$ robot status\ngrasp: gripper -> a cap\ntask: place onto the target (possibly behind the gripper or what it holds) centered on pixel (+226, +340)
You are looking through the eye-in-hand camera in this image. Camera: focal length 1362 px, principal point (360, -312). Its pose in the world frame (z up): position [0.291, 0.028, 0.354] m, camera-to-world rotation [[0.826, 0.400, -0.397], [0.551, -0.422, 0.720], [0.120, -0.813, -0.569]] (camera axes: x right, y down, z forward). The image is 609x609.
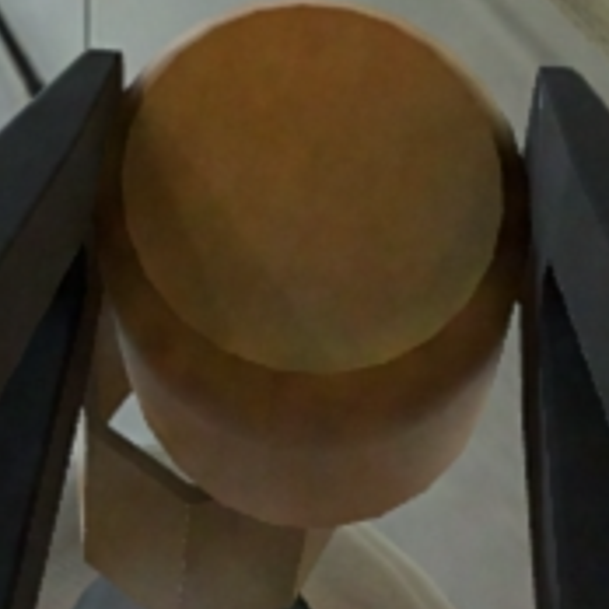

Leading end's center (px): (311, 315)
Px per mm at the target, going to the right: 10.9
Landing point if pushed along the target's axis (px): (306, 343)
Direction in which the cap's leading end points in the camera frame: [-0.09, 0.70, 0.71]

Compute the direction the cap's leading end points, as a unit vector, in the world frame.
[-0.07, 0.17, -0.98]

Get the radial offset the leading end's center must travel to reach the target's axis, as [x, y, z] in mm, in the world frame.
[-6.0, -4.2, 0.0]

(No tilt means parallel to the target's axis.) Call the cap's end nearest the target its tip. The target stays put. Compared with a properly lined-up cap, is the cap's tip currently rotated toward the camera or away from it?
The tip is rotated 11° away from the camera.
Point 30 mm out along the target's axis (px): (250, 134)
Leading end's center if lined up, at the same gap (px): (229, 311)

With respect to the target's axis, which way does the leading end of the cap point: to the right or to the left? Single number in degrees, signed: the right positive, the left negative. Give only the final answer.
1

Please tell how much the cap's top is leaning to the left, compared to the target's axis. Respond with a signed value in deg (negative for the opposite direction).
1
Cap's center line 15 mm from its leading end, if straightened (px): (329, 216)
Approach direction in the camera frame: [-0.12, 0.81, 0.57]
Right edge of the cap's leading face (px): (499, 342)
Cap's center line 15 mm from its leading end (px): (322, 247)

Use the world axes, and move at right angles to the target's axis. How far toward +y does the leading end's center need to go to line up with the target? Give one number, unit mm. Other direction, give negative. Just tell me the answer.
-4

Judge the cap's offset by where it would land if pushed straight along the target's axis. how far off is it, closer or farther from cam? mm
farther, 1 mm

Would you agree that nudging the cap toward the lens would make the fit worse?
No
